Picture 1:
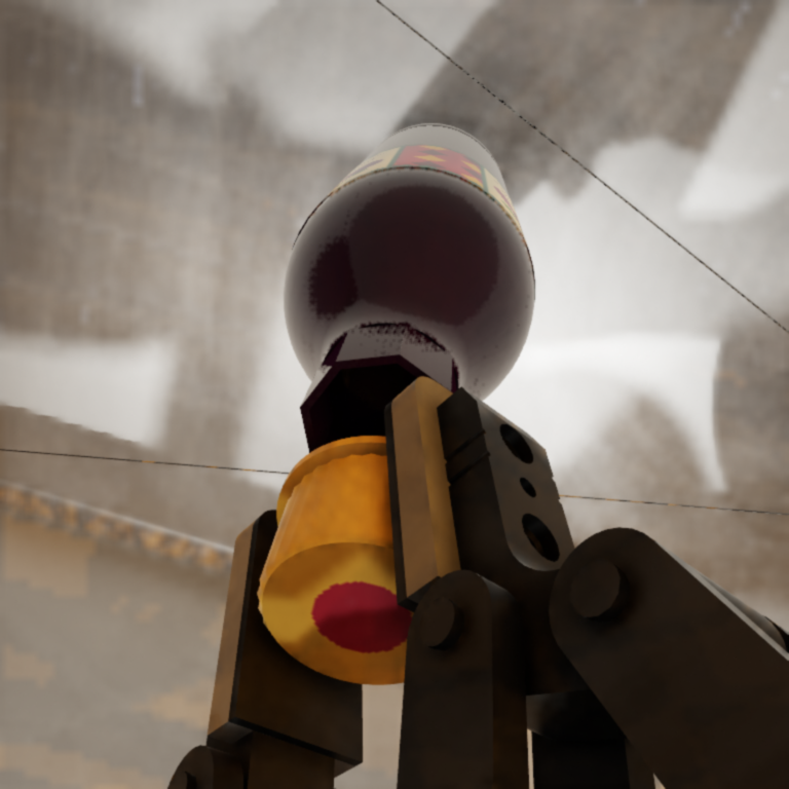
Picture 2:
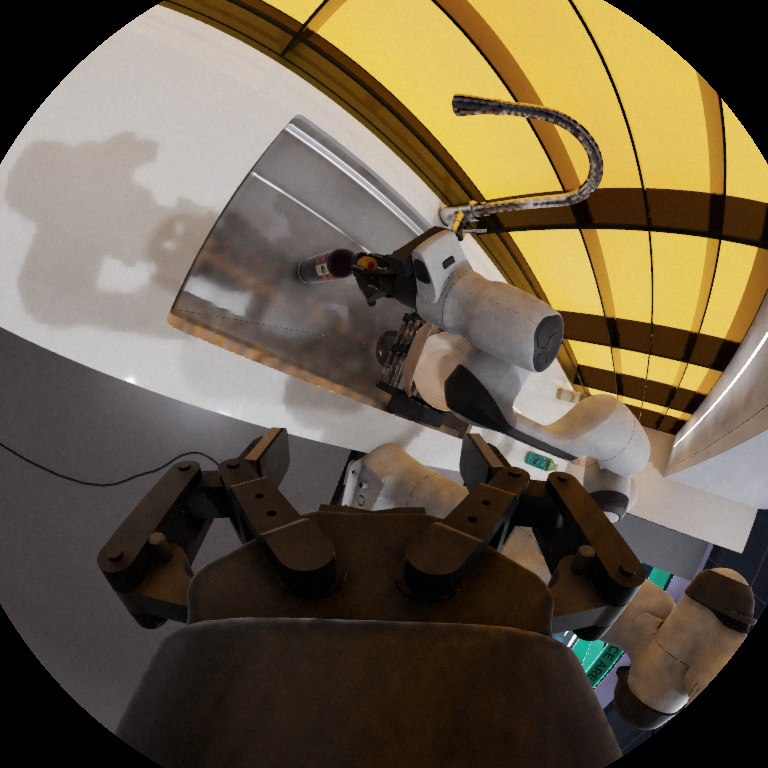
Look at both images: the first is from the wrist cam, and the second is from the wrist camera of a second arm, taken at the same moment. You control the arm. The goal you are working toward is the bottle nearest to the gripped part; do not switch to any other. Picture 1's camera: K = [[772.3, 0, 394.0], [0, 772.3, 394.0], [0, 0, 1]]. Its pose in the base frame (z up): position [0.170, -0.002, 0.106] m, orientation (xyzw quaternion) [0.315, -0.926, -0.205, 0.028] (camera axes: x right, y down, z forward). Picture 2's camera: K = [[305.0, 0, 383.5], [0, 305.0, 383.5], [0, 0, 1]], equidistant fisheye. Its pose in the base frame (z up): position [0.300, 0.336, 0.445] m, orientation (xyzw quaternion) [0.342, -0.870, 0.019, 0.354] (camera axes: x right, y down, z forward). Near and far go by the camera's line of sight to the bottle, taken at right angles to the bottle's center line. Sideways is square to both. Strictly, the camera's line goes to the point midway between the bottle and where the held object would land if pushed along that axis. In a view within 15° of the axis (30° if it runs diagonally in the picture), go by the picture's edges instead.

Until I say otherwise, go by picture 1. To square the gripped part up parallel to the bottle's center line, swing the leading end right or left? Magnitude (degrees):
1° left
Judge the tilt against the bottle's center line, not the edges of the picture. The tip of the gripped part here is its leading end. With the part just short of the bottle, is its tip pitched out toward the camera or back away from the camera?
Out toward the camera
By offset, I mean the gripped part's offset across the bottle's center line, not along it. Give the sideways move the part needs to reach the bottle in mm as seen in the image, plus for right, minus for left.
-3.0 mm
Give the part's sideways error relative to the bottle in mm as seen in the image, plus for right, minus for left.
+3.0 mm
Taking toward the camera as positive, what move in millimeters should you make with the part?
12.2 mm
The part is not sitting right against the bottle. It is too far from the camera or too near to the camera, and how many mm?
Too far from the camera, by 12.2 mm.
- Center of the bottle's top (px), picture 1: (379, 429)
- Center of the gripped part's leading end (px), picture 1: (381, 520)
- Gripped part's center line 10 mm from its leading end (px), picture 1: (372, 566)
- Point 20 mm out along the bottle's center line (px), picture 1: (365, 492)
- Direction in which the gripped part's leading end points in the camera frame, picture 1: [0.11, -0.53, 0.84]
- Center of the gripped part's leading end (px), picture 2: (364, 265)
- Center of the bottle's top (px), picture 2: (363, 259)
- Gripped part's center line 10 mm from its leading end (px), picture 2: (367, 265)
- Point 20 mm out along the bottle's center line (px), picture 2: (370, 257)
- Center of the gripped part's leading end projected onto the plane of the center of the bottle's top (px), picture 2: (362, 265)
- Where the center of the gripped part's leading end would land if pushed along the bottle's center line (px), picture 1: (385, 496)
